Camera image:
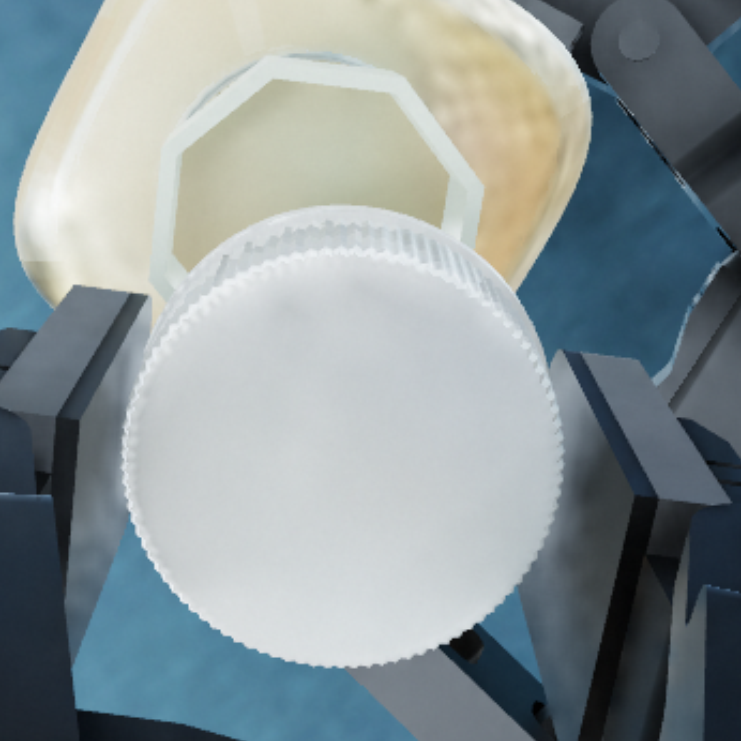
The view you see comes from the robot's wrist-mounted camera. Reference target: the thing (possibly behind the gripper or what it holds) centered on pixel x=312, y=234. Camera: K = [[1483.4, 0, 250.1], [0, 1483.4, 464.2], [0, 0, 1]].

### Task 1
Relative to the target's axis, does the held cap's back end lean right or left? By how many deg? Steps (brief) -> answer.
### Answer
Leading end at (341, 409)
10 mm back along its center line: (340, 441)
If it were straight, that would be at (347, 441)
The difference has a component of 6.7 px left
At about 11.93 px/mm, that's 6.7 / 11.93 = 0.6 mm
Its back end leans asin(0.6 / 10) = 3° that way, so its leading end points right
Answer: left, 3°
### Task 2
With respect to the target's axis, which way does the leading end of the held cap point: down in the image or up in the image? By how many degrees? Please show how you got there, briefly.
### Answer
Leading end at (341, 409)
10 mm back along its center line: (340, 441)
If it were straight, that would be at (347, 441)
The difference has a component of 0.2 px down in the image
At about 11.43 px/mm, that's 0.2 / 11.43 = 0.0 mm
Its back end leans asin(0.0 / 10) = 0° that way
Answer: 0°
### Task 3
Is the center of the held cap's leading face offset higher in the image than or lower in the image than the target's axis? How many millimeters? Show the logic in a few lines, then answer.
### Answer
Leading end at (341, 409), target at (312, 234)
Gap along the axis ≈ 4.9 mm
Pushed straight on, it lands at (338, 395)
Its miss has a component of 160.9 px down in the image
Scale that way ≈ 10.71 px/mm
Offset = 160.9 / 10.71 = 15.0 mm
Answer: lower, 15.0 mm
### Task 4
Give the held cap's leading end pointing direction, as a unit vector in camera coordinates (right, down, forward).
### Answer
[0.06, -0.30, 0.95]
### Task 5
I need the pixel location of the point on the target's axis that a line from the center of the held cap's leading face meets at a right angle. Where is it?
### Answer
(314, 243)
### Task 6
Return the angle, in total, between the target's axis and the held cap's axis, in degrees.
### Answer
3°
